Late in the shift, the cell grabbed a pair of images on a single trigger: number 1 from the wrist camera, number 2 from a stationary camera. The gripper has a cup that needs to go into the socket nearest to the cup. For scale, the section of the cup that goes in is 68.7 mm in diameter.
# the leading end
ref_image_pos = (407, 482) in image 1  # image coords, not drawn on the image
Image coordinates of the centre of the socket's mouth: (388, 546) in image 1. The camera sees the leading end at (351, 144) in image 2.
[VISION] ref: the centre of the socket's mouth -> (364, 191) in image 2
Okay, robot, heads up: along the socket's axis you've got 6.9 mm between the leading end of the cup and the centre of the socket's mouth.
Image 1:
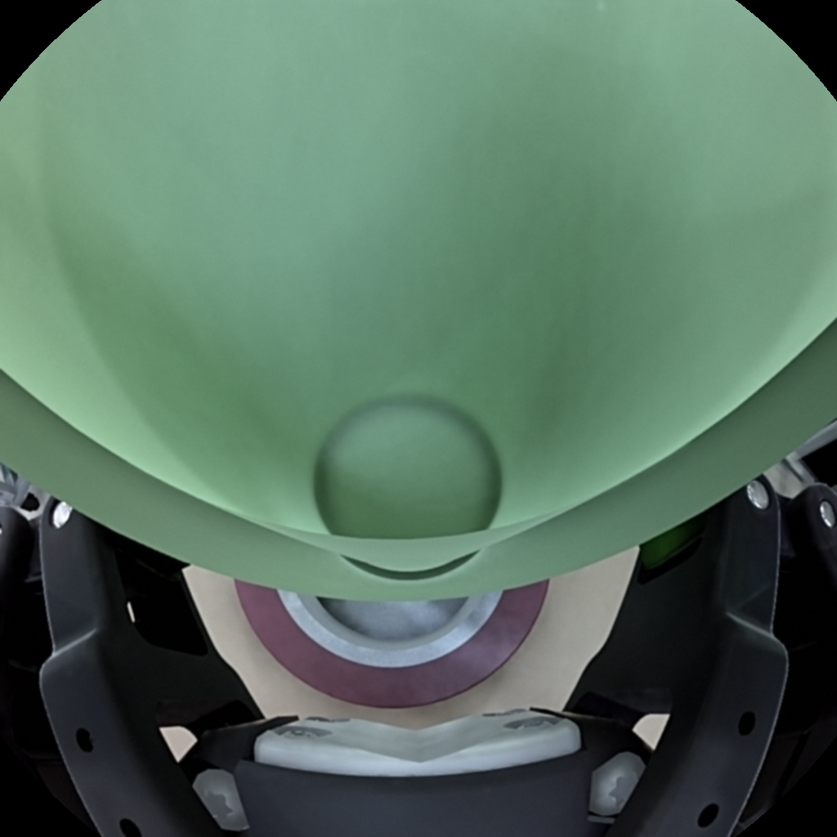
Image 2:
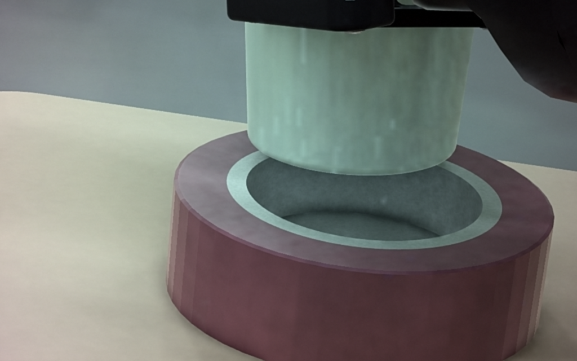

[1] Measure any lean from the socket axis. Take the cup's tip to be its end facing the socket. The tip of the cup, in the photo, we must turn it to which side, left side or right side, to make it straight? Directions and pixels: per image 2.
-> left
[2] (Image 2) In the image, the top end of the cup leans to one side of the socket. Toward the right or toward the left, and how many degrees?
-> Toward the left, 3°
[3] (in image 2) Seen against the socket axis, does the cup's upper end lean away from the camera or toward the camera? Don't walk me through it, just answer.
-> away
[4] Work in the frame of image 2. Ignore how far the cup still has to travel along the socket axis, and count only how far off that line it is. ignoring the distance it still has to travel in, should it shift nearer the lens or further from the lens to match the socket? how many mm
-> nearer the lens, 21.3 mm
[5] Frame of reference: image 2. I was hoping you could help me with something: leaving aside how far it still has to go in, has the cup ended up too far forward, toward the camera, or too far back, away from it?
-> back
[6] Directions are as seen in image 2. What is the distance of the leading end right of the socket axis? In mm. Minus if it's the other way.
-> -5.7
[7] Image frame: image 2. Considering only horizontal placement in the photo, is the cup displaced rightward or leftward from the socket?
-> It's displaced leftward.
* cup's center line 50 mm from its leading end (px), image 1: (405, 406)
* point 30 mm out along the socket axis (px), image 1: (381, 537)
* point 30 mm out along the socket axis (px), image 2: (375, 100)
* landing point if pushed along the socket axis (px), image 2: (349, 164)
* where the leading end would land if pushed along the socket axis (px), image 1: (407, 487)
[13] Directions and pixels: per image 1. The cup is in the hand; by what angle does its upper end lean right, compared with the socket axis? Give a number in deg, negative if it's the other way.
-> -1
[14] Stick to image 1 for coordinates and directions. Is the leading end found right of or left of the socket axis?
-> right
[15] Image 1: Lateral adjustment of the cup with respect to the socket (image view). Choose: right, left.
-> Left
